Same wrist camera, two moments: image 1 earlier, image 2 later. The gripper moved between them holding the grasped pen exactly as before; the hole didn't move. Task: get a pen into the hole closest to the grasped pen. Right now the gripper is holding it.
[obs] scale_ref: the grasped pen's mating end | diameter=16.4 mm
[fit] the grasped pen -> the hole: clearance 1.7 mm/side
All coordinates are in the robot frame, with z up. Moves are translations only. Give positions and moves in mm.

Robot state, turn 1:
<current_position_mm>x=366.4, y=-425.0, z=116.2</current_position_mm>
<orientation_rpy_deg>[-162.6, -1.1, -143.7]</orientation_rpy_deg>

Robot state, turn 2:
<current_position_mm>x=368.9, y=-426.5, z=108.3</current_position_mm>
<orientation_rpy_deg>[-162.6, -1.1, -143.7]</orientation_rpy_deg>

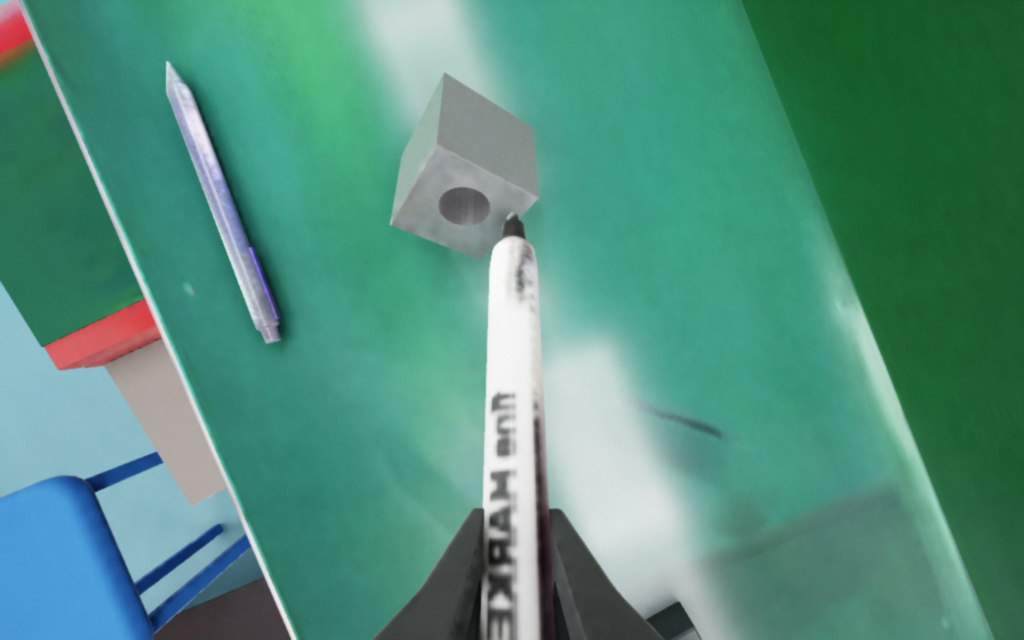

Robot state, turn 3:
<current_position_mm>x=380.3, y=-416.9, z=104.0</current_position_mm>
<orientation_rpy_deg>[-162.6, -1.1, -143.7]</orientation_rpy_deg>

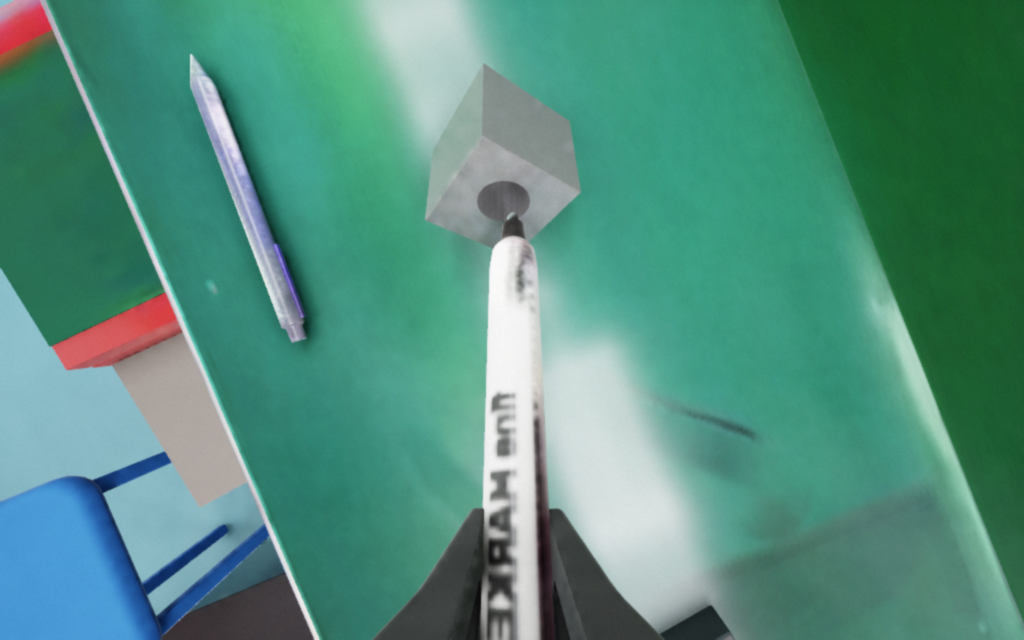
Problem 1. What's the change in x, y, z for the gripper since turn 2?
x=11.4, y=9.6, z=-4.3
